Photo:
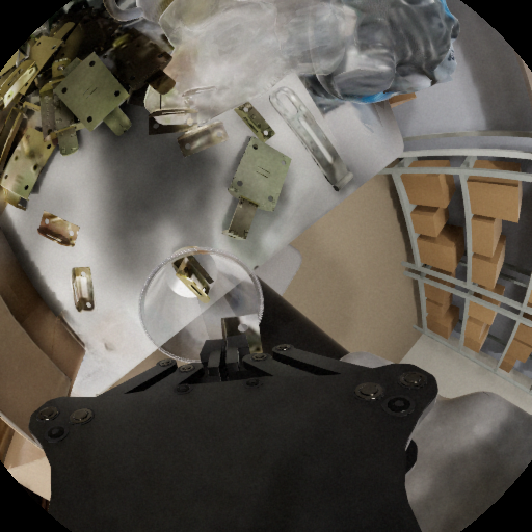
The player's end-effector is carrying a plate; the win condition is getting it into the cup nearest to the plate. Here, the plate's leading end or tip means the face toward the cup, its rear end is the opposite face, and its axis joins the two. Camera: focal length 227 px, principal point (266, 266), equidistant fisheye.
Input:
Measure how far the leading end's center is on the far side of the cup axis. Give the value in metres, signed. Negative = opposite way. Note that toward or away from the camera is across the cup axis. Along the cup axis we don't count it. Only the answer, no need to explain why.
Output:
+0.017

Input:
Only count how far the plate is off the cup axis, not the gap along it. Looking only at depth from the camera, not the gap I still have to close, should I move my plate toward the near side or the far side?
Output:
Toward the near side.

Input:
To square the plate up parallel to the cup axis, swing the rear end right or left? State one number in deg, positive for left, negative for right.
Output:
-11

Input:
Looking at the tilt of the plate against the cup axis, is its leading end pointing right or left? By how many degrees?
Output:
Right, 11°

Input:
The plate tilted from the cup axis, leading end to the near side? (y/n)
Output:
No

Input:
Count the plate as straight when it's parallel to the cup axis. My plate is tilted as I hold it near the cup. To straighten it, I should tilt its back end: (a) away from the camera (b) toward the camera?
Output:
a
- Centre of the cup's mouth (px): (203, 312)
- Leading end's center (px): (245, 353)
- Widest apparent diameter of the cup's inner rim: 117 px
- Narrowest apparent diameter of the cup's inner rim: 106 px
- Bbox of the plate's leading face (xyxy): [221, 312, 266, 387]
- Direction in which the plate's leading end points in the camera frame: [-0.15, -0.12, 0.98]
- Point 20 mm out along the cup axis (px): (209, 331)
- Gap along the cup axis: 0.025 m
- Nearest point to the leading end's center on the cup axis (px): (211, 337)
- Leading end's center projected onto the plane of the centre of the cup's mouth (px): (232, 328)
